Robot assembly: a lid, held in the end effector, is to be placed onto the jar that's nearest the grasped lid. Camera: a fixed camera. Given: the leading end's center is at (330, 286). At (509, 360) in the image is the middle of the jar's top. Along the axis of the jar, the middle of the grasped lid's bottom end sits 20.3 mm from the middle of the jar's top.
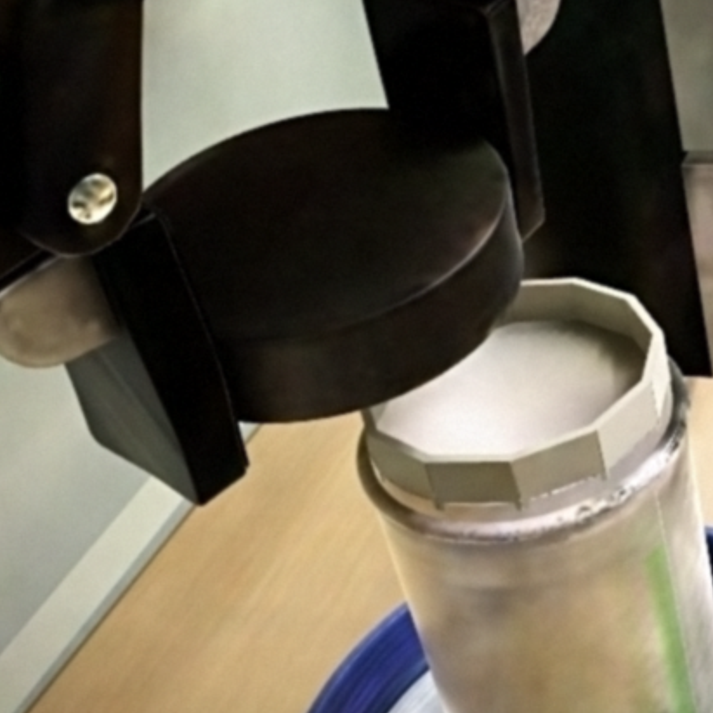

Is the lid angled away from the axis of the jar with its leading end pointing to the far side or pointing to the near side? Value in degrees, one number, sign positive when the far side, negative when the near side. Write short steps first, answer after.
If it were straight, the lid would be seen about 62° from end-on
It's seen about 54° from end-on
Its top leans 62 - 54 = 8° to the near side, so its leading end points to the far side
Final answer: 8

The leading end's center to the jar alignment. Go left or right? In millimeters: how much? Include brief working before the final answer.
Leading end at (330, 286), jar at (509, 360)
Gap along the axis ≈ 20.3 mm
Pushed straight on, it lands at (370, 411)
Its miss has a component of 146.8 px left
Scale that way ≈ 7.3 px/mm
Offset = 146.8 / 7.3 = 20.1 mm
Final answer: right, 20.1 mm

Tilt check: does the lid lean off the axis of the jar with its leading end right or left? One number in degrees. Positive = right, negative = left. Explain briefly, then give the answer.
Leading end at (330, 286)
10 mm back along its center line: (312, 223)
If it were straight, that would be at (309, 218)
The difference has a component of 2.3 px right
At about 8.22 px/mm, that's 2.3 / 8.22 = 0.3 mm
Its top leans asin(0.3 / 10) = 2° that way, so its leading end points left
Final answer: -2

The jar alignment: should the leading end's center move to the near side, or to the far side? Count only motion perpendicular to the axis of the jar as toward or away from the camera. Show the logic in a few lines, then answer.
Leading end at (330, 286), jar at (509, 360)
Gap along the axis ≈ 20.3 mm
Pushed straight on, it lands at (370, 411)
Its miss has a component of 8.9 px to the near side
Scale that way ≈ 4.02 px/mm
Offset = 8.9 / 4.02 = 2.2 mm
Final answer: far side

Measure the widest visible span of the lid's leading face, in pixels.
402 px

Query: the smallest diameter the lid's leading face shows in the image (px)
229 px

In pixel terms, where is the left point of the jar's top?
(356, 406)

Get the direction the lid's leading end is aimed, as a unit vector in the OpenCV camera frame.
[0.10, 0.81, 0.58]

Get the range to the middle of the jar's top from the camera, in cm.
17.4 cm
